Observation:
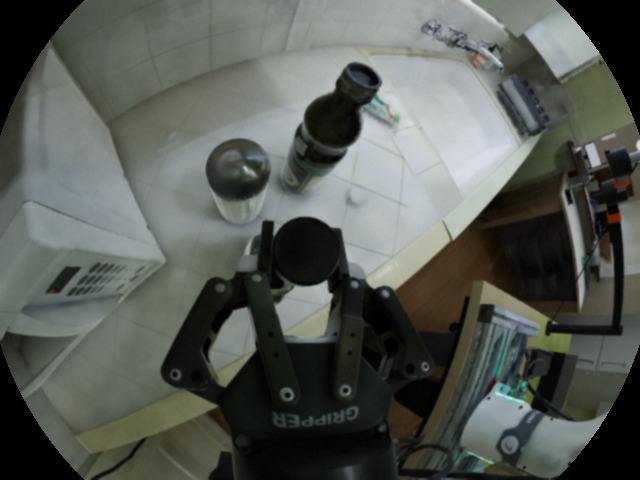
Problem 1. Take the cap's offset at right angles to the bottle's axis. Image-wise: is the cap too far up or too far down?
Too far up
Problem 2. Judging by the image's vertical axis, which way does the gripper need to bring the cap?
Down
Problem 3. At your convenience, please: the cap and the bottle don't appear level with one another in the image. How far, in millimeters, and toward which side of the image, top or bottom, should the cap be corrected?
Toward the bottom, 9 mm
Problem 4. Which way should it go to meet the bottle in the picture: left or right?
Left
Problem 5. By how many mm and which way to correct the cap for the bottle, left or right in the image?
13 mm left
